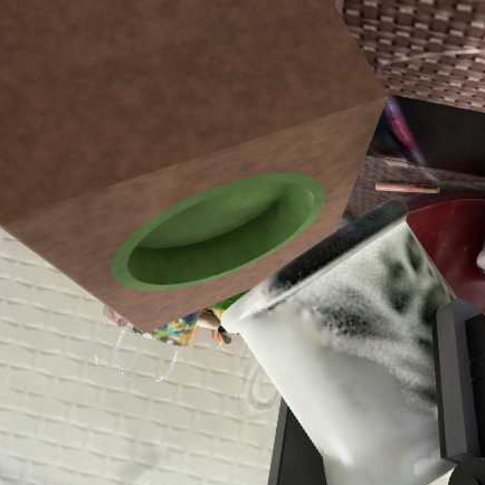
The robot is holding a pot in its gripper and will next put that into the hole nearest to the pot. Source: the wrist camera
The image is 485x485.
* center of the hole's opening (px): (227, 238)
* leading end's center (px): (310, 257)
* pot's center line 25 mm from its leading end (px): (357, 326)
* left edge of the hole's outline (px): (135, 280)
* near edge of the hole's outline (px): (201, 201)
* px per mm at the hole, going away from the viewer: 1.1
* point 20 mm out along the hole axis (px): (250, 289)
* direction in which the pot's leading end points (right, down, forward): [-0.56, -0.83, 0.00]
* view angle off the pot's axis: 87°
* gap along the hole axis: 24.5 mm
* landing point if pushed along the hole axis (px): (277, 189)
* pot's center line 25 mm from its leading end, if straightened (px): (348, 332)
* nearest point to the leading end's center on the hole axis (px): (256, 301)
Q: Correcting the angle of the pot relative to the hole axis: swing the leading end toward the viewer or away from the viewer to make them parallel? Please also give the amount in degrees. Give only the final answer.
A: 11° away
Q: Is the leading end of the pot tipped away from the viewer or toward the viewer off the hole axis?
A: toward
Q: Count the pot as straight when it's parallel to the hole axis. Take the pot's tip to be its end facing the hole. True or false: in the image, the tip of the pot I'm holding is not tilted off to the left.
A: False
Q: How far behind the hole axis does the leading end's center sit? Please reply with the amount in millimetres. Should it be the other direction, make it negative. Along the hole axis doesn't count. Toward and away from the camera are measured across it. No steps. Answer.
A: -20.7
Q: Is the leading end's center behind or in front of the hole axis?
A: in front
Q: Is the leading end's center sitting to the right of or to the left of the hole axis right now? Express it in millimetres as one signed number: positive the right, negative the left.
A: 21.4
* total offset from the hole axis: 29.7 mm
